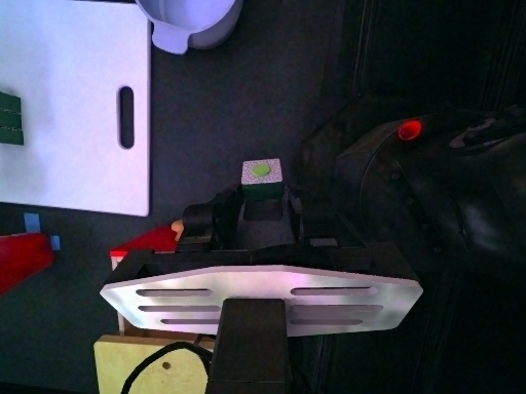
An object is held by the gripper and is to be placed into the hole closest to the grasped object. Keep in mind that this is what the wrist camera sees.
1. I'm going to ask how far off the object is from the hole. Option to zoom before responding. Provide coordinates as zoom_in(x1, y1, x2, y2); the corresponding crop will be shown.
zoom_in(190, 130, 300, 240)
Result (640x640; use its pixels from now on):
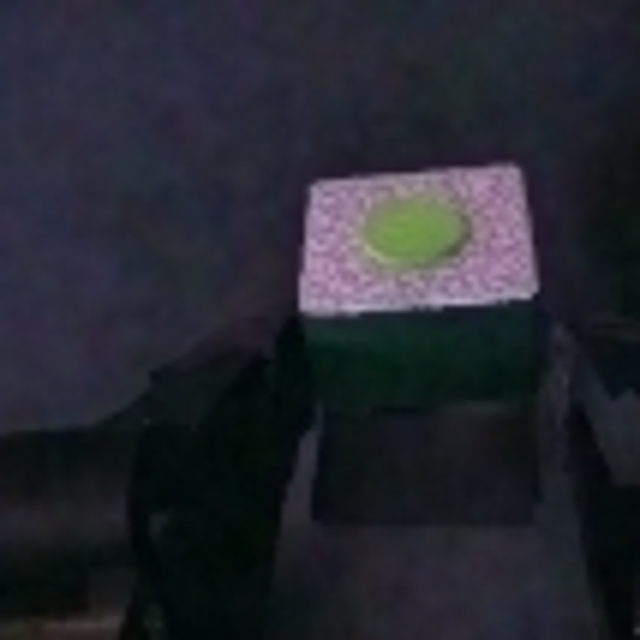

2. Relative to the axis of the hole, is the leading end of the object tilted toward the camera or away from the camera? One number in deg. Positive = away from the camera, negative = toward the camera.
0

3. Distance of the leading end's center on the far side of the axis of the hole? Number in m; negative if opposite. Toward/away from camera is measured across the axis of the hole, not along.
0.0033

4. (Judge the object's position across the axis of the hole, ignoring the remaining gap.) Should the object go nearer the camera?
Yes

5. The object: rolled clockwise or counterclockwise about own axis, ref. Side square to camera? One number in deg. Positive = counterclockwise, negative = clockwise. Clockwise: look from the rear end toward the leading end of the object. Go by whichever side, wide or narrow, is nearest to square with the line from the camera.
-3

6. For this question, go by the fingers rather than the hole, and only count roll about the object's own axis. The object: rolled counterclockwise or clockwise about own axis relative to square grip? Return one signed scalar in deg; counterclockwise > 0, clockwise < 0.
2
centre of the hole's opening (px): [428, 440]
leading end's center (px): [428, 333]
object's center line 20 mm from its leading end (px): [418, 240]
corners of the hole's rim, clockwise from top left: [329, 366], [534, 366], [543, 527], [306, 526]
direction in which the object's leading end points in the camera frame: [0.09, 0.73, 0.68]
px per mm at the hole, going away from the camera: 3.8
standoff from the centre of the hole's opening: 0.0234 m
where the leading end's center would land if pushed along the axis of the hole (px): [431, 427]
